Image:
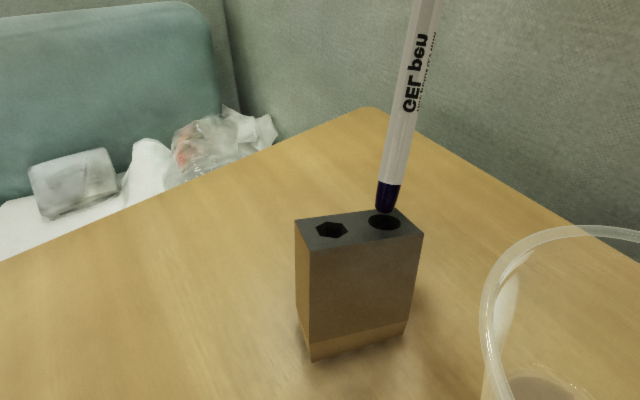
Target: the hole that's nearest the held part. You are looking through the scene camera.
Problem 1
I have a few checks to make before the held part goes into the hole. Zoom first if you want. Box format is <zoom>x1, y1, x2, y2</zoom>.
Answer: <zoom>330, 110, 470, 250</zoom>
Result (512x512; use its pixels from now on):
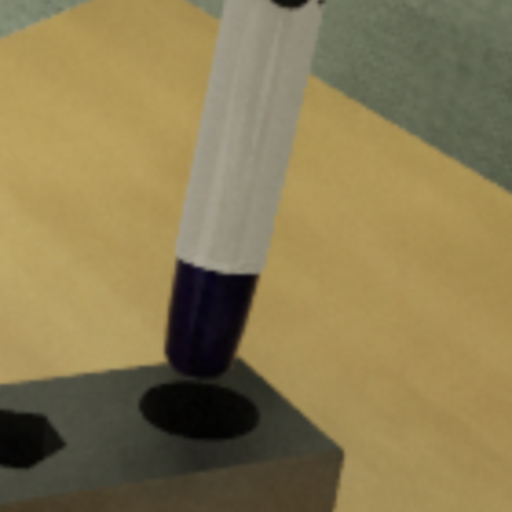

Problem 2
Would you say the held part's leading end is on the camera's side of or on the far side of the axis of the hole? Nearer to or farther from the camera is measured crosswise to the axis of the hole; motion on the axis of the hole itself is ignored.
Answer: far side

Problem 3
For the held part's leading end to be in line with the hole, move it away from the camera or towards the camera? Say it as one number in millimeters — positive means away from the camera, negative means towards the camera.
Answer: -4

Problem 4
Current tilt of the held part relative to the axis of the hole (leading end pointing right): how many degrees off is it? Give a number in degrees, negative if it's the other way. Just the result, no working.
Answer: -5.2

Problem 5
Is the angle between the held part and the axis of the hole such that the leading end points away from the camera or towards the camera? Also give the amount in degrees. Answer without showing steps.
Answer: towards, 7.4 degrees

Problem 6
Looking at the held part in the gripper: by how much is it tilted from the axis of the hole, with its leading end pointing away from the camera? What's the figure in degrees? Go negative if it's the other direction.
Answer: -7.4

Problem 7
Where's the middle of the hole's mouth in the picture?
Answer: [198, 409]

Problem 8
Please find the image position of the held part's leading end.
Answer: [194, 374]

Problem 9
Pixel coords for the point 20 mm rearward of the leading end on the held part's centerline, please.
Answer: [229, 214]

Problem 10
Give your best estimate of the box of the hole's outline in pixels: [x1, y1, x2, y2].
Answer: [138, 381, 259, 440]

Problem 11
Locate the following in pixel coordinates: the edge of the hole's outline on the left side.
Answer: [138, 402]

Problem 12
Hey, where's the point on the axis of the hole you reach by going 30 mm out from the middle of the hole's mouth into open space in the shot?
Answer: [228, 165]

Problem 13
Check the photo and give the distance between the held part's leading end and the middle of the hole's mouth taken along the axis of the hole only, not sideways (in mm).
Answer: 2 mm

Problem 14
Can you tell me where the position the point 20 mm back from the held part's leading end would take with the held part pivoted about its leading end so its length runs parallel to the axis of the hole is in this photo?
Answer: [213, 218]

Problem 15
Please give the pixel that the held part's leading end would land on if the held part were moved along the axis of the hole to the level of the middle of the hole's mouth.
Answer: [192, 392]

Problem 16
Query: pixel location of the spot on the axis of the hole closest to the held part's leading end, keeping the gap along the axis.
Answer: [200, 392]
